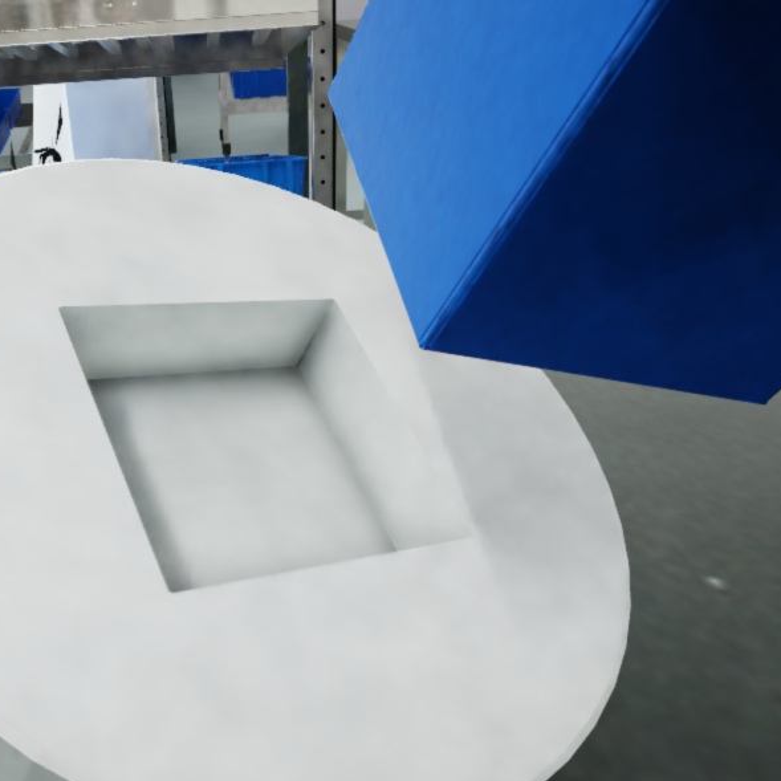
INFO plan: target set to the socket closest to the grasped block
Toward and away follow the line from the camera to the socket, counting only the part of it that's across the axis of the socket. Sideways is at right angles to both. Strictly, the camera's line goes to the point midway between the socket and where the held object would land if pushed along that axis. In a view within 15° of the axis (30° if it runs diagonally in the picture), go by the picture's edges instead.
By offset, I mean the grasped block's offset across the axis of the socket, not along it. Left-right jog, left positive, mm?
16.1 mm

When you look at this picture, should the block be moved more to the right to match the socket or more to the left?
left

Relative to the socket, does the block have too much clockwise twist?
Yes.

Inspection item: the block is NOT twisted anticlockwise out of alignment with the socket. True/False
True

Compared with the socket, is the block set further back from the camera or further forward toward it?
Further back
